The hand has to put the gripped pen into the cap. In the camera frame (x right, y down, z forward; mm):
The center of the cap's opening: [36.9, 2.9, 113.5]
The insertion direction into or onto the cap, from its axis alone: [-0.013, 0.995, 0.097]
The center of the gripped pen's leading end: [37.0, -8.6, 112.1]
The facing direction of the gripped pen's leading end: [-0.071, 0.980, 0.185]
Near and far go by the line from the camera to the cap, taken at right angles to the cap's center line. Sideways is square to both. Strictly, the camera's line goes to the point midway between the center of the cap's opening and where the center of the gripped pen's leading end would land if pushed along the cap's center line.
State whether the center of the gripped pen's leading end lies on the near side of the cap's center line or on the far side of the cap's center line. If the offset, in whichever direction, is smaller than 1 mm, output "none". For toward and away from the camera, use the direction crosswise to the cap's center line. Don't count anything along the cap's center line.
none

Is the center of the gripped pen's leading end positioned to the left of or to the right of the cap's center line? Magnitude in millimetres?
0.0 mm

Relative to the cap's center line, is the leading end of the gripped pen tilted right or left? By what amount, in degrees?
left, 5°

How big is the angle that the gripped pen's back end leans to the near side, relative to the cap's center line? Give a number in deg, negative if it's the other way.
4
